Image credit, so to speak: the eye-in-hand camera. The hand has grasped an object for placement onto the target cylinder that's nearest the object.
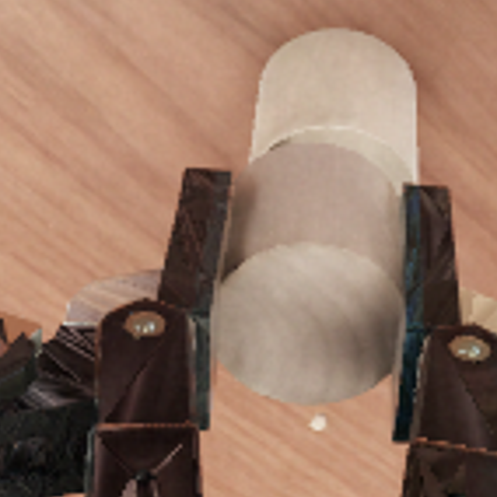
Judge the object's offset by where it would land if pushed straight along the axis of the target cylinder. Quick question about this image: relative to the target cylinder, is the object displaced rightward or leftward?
It's displaced leftward.
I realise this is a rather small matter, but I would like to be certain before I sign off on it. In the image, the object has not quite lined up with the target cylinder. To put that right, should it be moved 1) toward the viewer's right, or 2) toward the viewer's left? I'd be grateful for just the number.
1
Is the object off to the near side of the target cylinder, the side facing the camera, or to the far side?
near
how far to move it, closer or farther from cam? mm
farther, 2.6 mm
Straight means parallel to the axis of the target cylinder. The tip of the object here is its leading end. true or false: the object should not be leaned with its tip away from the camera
true
